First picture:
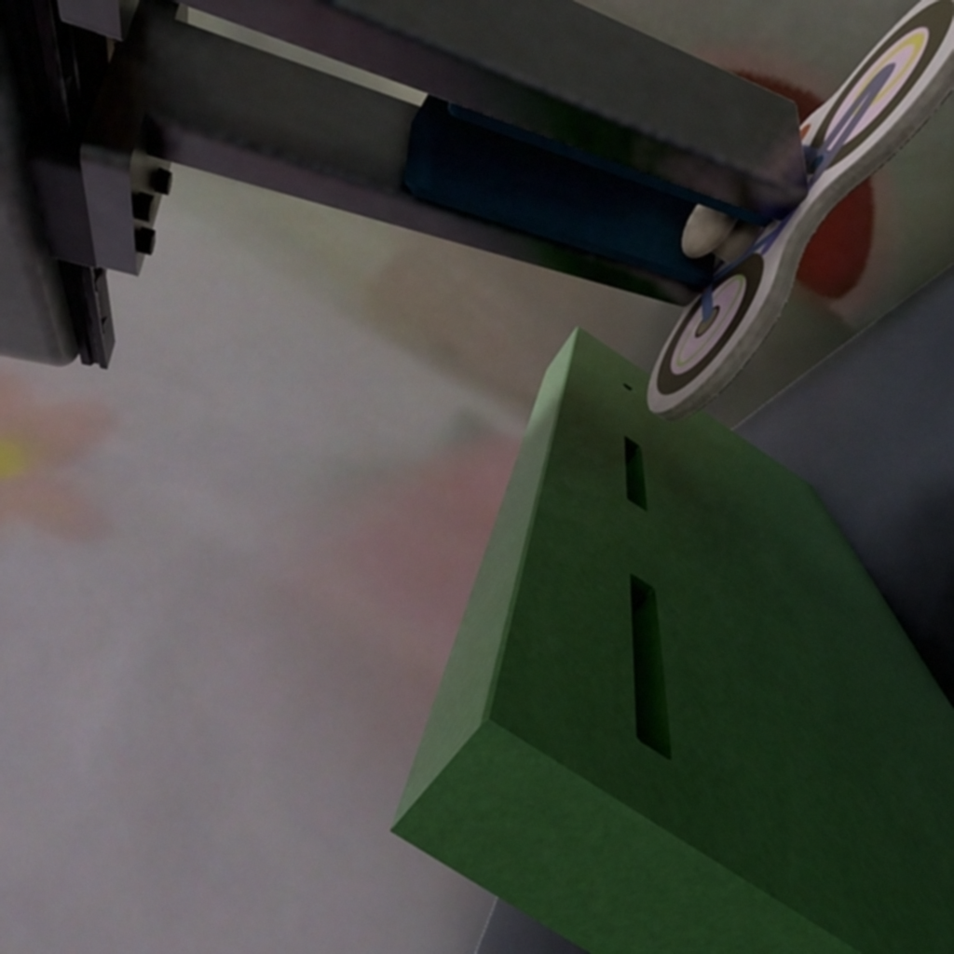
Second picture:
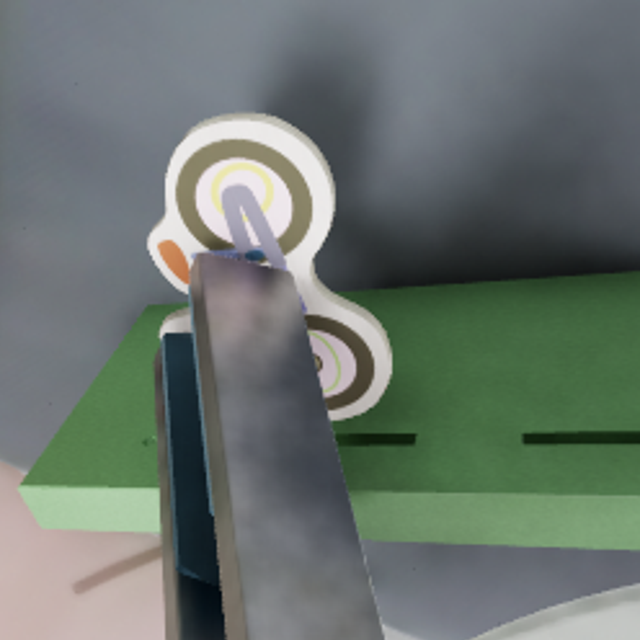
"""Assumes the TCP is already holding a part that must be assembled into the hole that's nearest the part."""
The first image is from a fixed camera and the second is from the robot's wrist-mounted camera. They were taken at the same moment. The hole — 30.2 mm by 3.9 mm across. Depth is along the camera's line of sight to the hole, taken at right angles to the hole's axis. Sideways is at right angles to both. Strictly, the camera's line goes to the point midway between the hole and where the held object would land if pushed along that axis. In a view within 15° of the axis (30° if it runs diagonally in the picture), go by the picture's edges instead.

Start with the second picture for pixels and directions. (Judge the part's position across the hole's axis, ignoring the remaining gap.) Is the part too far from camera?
No

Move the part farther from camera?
Yes

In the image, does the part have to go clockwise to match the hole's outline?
Yes.

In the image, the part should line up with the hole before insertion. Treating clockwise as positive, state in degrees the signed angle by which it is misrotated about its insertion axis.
-6°

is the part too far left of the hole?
yes
